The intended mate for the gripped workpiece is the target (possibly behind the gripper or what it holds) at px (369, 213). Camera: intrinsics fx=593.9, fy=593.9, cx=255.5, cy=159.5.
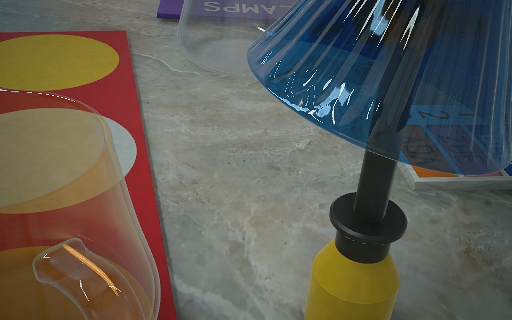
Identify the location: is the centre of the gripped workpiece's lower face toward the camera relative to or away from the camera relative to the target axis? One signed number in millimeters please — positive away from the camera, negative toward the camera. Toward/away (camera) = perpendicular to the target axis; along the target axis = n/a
9.2
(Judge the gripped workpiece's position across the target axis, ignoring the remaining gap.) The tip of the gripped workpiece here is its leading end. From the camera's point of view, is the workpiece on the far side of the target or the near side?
The far side
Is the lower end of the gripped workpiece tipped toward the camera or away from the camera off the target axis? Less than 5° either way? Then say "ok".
Toward
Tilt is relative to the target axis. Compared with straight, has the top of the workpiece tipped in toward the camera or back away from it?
It has tipped 7 degrees back away from the camera.
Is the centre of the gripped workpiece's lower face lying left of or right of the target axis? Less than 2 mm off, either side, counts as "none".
Left
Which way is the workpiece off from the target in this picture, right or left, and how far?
Left, 5.6 mm
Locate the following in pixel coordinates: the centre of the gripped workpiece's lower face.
(377, 97)
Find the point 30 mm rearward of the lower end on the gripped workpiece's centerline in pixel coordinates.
(414, 16)
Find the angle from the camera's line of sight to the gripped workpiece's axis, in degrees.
72°
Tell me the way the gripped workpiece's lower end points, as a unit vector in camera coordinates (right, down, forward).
[-0.31, 0.83, 0.46]
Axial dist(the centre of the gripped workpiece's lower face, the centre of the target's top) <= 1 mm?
No
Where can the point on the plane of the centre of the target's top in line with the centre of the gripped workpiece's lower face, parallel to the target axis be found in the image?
(357, 196)
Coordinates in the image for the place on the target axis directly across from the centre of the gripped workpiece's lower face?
(391, 112)
